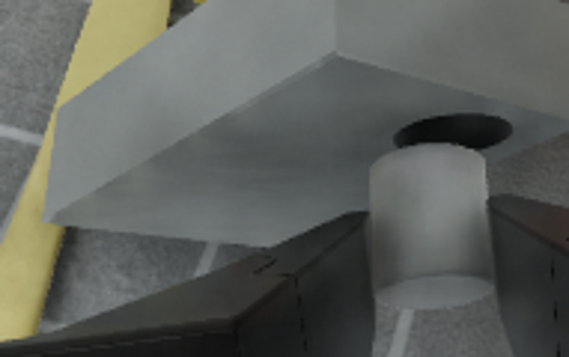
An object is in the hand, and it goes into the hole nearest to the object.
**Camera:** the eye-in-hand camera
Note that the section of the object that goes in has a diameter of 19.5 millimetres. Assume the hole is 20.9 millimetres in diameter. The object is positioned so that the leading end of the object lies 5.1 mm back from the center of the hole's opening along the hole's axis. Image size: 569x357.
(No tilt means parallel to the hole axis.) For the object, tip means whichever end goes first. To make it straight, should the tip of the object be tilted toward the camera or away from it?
The tip should be tilted 6° toward the camera.
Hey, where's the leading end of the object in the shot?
[427, 167]
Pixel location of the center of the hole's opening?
[453, 135]
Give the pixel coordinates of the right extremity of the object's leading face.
[484, 162]
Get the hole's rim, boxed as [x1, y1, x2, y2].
[392, 113, 513, 155]
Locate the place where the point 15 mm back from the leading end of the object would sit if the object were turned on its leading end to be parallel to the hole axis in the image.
[433, 256]
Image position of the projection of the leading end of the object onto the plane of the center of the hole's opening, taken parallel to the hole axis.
[425, 138]
